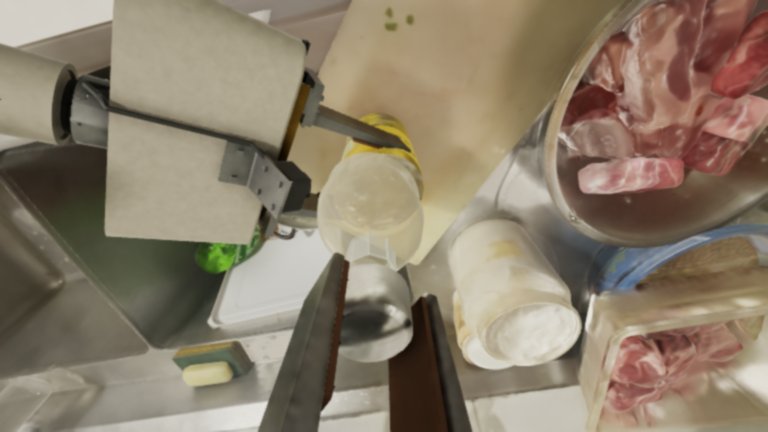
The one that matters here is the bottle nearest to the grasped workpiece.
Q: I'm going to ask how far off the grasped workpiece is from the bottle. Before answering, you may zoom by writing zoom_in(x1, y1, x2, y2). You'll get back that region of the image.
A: zoom_in(210, 170, 420, 380)
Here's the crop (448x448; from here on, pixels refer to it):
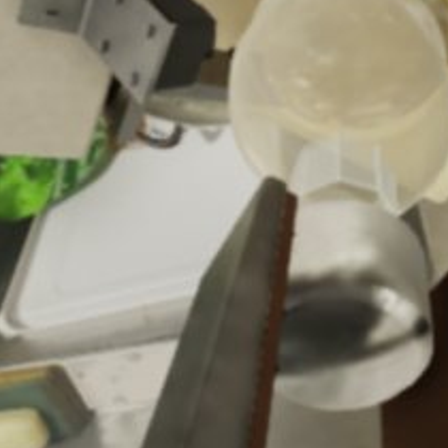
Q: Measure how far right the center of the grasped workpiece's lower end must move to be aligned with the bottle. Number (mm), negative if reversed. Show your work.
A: Leading end at [341, 264], bottle at [341, 221]
Gap along the axis ≈ 22.2 mm
Pushed straight on, it lands at [344, 188]
Its miss has a component of 1.6 px right
Scale that way ≈ 4.73 px/mm
Offset = 1.6 / 4.73 = 0.3 mm
Answer: -0.3
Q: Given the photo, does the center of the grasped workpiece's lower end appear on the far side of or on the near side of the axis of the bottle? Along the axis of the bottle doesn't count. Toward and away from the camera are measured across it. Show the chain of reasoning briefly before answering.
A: Leading end at [341, 264], bottle at [341, 221]
Gap along the axis ≈ 22.2 mm
Pushed straight on, it lands at [344, 188]
Its miss has a component of 33.4 px to the near side
Scale that way ≈ 3.71 px/mm
Offset = 33.4 / 3.71 = 9.0 mm
Answer: Near side
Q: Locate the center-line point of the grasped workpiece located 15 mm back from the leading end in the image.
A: [339, 332]
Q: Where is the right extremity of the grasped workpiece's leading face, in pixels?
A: [424, 267]
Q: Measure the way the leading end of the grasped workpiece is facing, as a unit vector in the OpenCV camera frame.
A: [-0.01, -0.51, 0.86]
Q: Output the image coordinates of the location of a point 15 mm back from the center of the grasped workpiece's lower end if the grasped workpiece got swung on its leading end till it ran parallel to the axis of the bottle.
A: [338, 331]
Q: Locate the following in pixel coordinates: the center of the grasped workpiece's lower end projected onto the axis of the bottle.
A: [338, 300]
